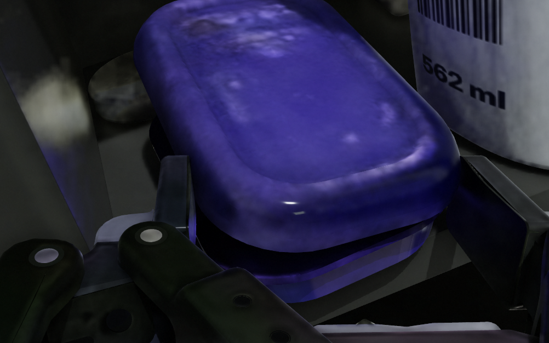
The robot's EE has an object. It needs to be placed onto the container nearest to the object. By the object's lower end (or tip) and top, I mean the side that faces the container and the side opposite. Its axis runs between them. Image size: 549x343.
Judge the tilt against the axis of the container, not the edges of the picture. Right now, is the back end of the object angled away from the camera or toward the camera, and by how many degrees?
Toward the camera, 8.0 degrees
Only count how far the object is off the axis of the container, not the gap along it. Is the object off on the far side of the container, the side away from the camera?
No
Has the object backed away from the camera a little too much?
No
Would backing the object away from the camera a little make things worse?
No
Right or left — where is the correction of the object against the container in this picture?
Left
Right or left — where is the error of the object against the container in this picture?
Right
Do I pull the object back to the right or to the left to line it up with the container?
left
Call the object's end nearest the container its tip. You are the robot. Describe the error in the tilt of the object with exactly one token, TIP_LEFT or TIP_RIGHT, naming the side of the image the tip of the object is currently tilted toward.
TIP_LEFT
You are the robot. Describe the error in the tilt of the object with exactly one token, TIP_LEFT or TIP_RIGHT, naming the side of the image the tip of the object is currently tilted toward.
TIP_LEFT
